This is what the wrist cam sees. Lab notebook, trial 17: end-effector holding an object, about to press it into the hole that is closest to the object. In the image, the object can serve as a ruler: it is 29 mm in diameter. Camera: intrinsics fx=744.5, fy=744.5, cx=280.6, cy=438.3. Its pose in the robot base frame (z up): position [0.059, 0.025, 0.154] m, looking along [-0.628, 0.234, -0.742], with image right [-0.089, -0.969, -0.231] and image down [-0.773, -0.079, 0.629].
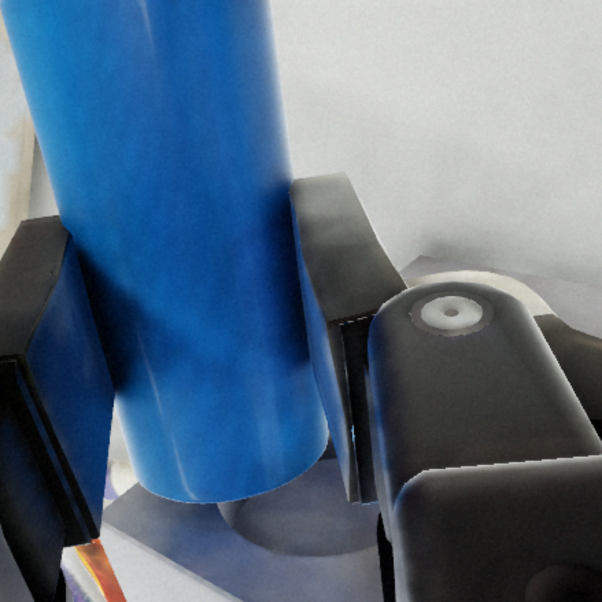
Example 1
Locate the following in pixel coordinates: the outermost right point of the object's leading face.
(328, 431)
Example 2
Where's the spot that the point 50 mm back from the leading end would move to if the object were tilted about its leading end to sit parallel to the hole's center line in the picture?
(138, 88)
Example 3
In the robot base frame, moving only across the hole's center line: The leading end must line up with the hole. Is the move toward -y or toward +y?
-y
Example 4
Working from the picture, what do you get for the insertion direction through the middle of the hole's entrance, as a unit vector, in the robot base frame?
[-1.00, -0.07, 0.00]
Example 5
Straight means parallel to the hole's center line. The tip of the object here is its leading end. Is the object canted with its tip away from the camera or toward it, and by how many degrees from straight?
Tip toward the camera, 9°
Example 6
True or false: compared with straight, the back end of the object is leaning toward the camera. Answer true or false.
false
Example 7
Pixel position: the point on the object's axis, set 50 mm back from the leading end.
(153, 77)
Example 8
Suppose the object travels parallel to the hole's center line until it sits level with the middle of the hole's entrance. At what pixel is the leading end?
(238, 478)
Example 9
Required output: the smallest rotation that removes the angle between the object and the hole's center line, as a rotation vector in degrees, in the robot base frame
[1, -9, -2]
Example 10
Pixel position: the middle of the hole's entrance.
(326, 472)
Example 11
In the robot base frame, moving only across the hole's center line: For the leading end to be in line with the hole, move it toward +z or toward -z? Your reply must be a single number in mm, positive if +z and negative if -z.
-2.1
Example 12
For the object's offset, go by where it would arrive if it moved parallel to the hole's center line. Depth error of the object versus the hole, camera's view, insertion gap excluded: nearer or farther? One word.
farther
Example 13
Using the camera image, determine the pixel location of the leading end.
(231, 449)
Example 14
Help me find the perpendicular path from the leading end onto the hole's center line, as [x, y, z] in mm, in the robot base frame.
[0.9, -13.2, -2.1]
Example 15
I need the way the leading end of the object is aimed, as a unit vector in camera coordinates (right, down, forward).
[0.15, 0.86, 0.48]
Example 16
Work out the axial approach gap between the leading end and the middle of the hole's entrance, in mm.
5.7 mm
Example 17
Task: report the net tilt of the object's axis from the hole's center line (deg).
9°
